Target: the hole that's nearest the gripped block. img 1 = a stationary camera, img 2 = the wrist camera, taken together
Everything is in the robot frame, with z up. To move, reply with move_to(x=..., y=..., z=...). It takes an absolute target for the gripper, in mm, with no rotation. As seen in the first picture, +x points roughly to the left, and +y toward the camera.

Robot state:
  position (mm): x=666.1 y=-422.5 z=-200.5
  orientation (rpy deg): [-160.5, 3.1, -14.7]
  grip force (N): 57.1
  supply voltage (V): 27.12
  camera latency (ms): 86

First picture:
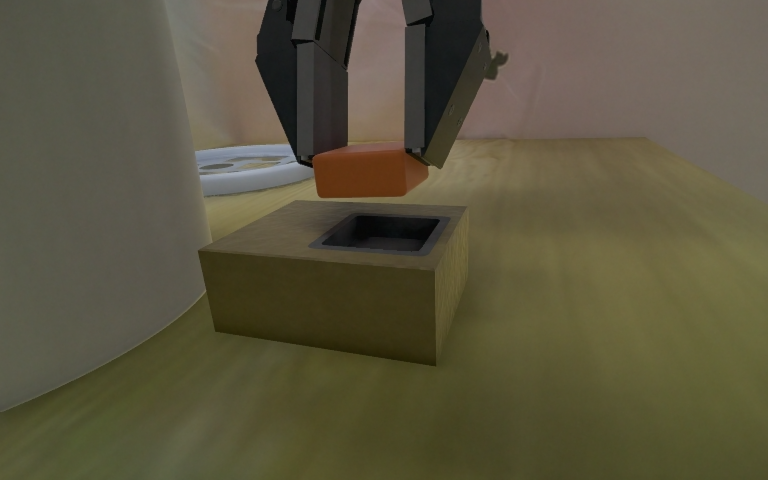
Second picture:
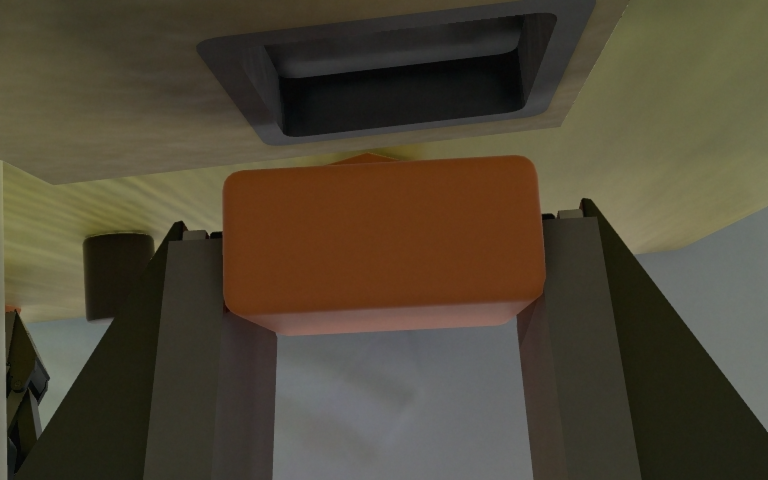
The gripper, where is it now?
x=666.1 y=-422.5 z=-200.5

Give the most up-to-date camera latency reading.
86 ms
